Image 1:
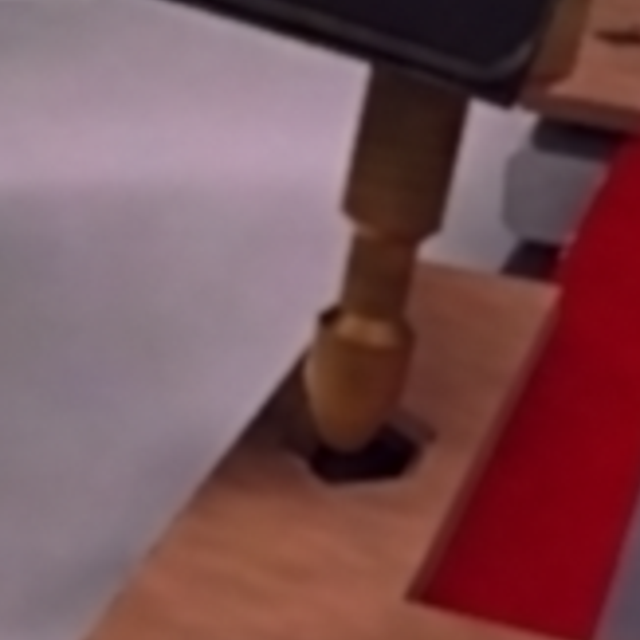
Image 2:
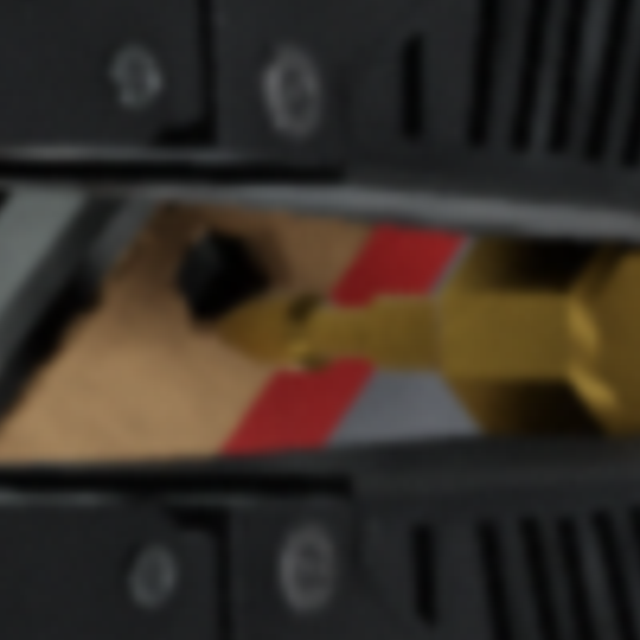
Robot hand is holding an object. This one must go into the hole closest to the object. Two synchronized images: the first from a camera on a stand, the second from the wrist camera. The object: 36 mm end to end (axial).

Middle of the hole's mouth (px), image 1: (358, 438)
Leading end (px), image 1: (341, 444)
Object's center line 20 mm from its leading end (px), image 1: (412, 122)
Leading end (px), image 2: (226, 330)
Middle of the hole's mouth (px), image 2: (232, 280)
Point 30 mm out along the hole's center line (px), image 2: (502, 364)
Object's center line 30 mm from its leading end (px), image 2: (573, 337)
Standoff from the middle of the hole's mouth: 2.4 mm
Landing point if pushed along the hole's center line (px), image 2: (206, 323)
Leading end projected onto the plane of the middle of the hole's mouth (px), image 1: (341, 475)
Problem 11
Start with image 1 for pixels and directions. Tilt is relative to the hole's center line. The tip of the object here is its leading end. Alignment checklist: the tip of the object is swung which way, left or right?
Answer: left
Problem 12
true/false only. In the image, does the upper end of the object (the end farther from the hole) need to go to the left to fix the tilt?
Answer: true
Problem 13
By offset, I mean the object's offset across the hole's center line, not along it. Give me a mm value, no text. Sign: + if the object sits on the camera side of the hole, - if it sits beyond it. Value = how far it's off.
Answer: 3.8
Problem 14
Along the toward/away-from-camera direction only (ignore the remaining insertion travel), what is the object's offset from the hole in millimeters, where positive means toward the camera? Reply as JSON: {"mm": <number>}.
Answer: {"mm": 3.8}
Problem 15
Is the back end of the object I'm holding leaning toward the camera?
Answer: No.
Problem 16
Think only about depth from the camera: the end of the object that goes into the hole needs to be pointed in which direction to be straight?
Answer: Away from the camera
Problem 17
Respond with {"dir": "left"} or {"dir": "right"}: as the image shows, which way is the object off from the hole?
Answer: {"dir": "left"}
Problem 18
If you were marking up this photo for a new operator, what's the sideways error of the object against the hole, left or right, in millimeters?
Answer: Left, 1.1 mm
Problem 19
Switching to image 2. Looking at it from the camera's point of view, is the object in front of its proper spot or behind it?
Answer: front
